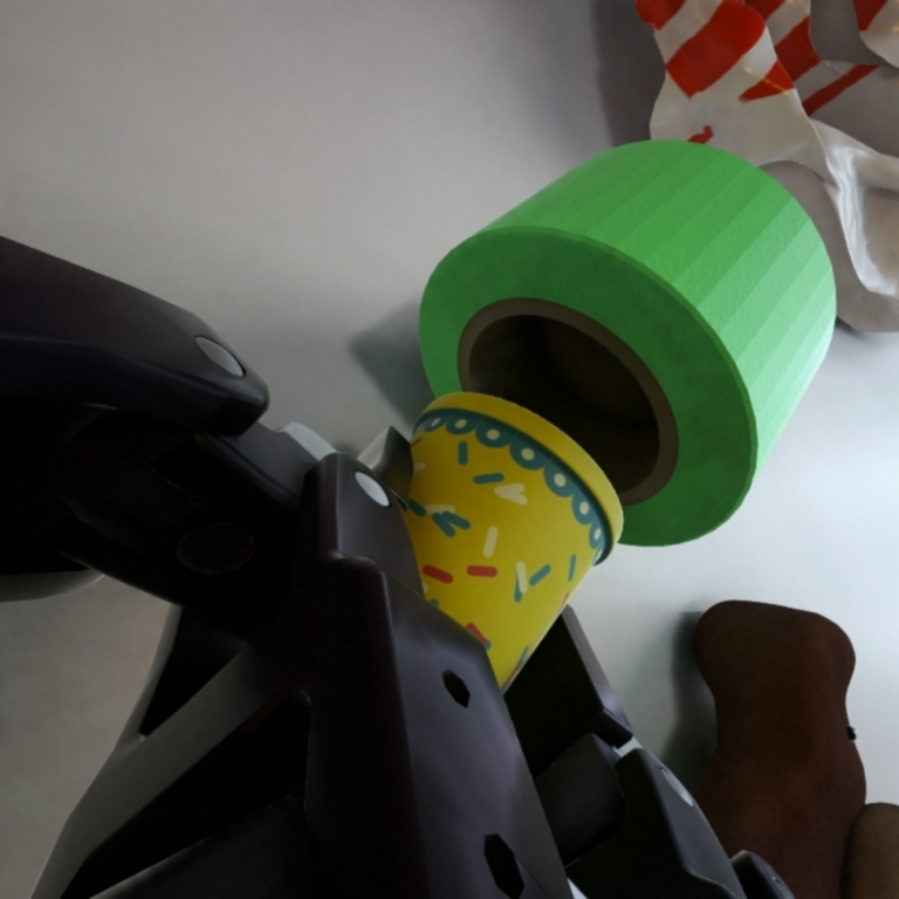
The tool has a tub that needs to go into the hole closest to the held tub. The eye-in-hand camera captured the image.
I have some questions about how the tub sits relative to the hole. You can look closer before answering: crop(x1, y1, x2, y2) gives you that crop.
crop(320, 270, 740, 690)
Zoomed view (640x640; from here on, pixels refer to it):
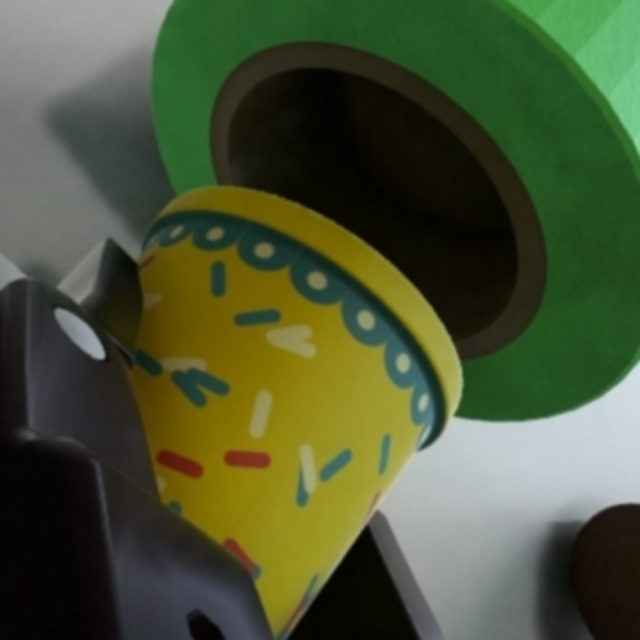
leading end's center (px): (298, 317)
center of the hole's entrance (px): (356, 216)
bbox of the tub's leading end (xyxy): [159, 183, 464, 430]
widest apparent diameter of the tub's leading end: 351 px
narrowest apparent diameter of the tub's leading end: 172 px
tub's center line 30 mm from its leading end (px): (171, 493)
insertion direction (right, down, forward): [0.64, -0.61, 0.47]
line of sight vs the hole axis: 51°
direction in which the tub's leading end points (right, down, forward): [0.57, -0.68, 0.46]
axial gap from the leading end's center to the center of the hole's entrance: 18.4 mm
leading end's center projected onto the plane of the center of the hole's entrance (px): (369, 238)

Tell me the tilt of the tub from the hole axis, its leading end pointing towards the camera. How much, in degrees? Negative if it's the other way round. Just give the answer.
1

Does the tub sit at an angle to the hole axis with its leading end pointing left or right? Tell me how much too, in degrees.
left, 6°

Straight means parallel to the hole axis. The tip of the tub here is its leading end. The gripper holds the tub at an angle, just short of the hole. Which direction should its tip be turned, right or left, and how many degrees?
Right, 6 degrees

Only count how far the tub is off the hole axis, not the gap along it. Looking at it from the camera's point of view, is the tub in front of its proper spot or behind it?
behind

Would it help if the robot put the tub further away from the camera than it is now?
No
